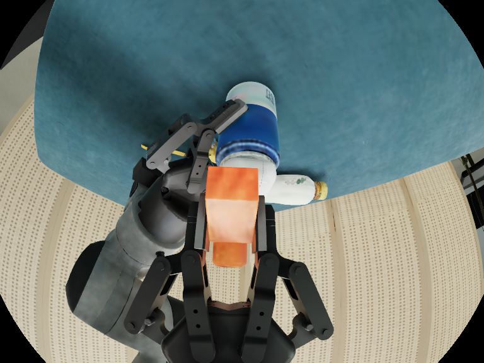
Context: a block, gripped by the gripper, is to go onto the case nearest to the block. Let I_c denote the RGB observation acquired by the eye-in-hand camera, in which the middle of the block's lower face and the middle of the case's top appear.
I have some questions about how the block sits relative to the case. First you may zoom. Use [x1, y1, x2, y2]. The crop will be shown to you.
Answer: [130, 110, 330, 310]
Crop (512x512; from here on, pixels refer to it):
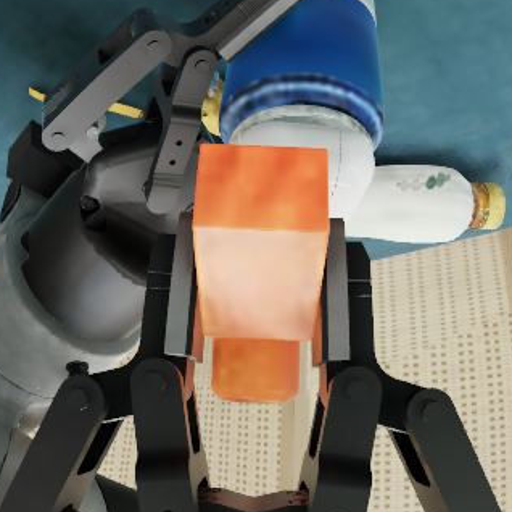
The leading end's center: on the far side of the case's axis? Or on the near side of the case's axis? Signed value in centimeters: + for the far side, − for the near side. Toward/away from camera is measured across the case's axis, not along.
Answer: -2.41
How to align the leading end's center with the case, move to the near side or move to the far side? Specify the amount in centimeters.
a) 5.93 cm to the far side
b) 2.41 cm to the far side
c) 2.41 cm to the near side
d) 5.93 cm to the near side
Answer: b
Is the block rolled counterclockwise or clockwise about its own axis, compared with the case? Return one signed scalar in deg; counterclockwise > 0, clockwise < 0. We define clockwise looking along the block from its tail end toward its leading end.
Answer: +4
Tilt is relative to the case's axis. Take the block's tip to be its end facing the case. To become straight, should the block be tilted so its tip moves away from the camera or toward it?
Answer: It should be tilted so its tip moves away from the camera.
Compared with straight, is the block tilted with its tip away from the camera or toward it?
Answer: It's tilted with its tip toward the camera.
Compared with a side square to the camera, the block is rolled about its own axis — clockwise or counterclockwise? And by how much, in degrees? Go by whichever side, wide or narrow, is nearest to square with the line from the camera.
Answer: 0°
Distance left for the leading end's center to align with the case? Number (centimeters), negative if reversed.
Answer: -1.15
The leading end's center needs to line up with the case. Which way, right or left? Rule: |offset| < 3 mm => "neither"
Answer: Right
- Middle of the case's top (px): (299, 209)
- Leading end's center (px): (263, 193)
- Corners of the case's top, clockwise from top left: (253, 174), (363, 184), (335, 236), (246, 230)
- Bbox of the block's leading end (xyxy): [200, 142, 328, 226]
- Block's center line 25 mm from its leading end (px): (259, 279)
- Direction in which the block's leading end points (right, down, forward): [0.02, -0.92, 0.38]
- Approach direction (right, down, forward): [0.03, -0.87, 0.50]
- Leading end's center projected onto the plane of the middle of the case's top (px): (264, 171)
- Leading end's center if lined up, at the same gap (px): (299, 229)
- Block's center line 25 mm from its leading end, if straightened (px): (258, 276)
